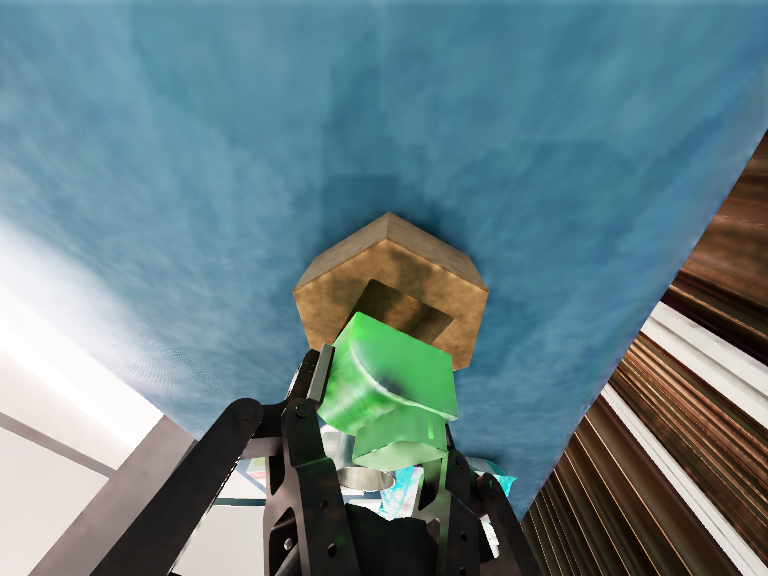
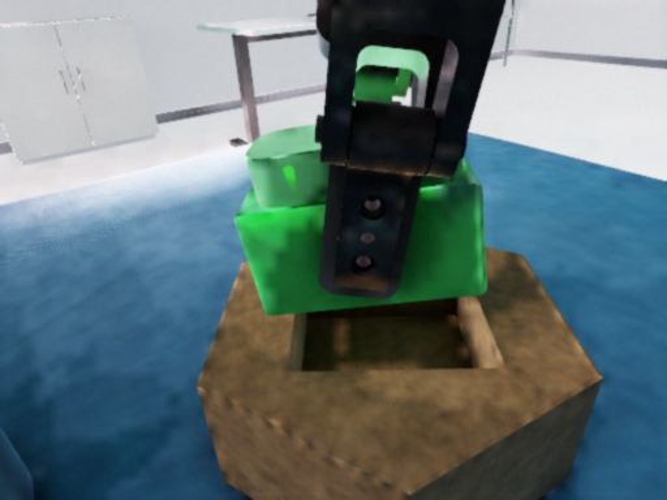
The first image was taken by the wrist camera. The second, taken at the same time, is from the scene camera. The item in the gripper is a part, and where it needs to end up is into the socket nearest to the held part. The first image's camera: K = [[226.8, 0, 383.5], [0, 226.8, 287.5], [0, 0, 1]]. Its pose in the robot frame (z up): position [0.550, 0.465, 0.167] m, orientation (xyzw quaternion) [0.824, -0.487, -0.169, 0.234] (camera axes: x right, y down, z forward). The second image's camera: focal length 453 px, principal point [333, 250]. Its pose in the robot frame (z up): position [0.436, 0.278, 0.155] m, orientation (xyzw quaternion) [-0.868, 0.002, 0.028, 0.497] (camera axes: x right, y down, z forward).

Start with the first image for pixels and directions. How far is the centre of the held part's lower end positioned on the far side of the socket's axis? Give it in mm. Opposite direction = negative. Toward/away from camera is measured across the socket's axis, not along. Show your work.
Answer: The first image: leading end at [378, 359], socket at [389, 332]
The second image: leading end at [371, 252], socket at [386, 307]
Let g be the gap along the axis, d the offset away from the first image's camera, and s the offset to the right in the first image
s ≈ -6.0 mm
In the first image it looks 17.2 mm out along the axis: 0.7 g + 0.71 d + 0.02 s = 17.2
In the second image it looks 19.4 mm out along the axis: 0.79 g - 0.31 d - 0.53 s = 19.4
Solving: g = 21.7 mm, d = 3.0 mm
So: 3.0

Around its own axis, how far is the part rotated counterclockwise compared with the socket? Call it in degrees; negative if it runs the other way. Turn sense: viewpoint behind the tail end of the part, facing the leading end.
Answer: -3

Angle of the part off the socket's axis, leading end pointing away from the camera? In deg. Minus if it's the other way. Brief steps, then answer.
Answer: If it were straight, the part would be seen about 51° from end-on
It's seen about 58° from end-on
Its tail end leans 58 - 51 = 7° away from the camera, so its leading end points towards the camera
So: -7

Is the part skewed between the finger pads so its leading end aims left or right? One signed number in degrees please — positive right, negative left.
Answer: 0

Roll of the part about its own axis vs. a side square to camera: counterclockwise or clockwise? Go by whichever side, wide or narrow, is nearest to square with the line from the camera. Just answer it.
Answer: Clockwise

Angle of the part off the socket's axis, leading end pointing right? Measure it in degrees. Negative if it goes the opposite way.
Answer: 3
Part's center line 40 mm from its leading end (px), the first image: [368, 429]
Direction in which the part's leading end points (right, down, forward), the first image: [0.11, -0.64, 0.76]
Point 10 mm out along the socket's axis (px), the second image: [386, 285]
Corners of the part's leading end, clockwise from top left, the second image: [292, 224], [454, 202], [488, 295], [263, 317]
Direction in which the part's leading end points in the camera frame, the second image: [0.18, 0.85, 0.50]
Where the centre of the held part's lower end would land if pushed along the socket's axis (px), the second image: [371, 301]
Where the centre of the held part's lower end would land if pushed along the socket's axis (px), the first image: [380, 335]
